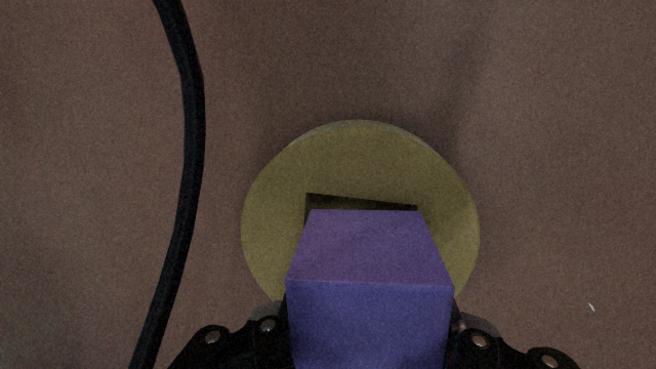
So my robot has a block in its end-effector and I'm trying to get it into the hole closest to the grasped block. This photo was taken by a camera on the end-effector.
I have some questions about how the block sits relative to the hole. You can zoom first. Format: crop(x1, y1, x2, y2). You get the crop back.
crop(230, 50, 520, 340)
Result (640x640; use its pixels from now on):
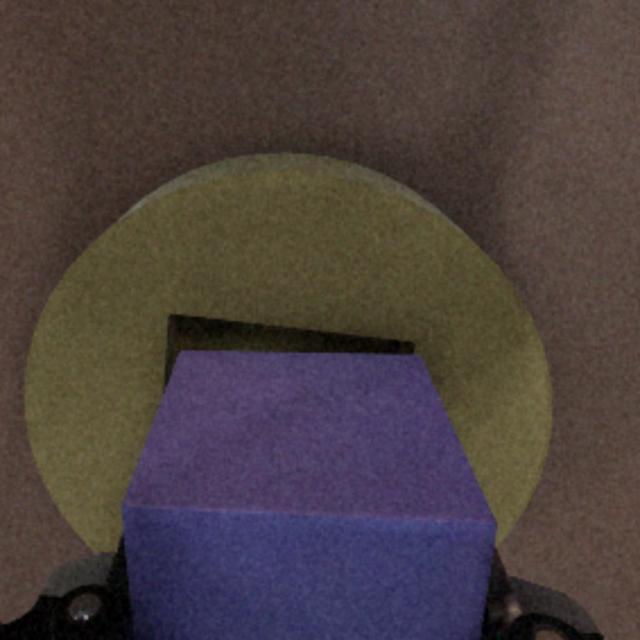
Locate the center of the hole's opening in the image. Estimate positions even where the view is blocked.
(275, 434)
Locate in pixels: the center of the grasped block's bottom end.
(296, 454)
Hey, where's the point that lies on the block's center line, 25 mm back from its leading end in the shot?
(297, 517)
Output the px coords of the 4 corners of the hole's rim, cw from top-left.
(168, 313), (416, 342), (372, 544), (156, 513)
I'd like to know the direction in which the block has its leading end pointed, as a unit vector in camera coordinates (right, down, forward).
[0.11, -0.35, 0.93]
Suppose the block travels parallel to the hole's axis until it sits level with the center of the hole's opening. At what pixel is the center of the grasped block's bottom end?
(295, 435)
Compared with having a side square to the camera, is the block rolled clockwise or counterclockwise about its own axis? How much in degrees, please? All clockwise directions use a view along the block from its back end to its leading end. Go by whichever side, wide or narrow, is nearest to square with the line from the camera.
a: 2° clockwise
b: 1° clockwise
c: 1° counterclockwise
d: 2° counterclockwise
a
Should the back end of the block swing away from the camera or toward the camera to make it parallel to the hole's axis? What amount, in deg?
0°
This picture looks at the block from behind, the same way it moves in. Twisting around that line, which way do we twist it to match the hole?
Clockwise.
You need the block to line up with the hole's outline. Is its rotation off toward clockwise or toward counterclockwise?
It's off toward counterclockwise.
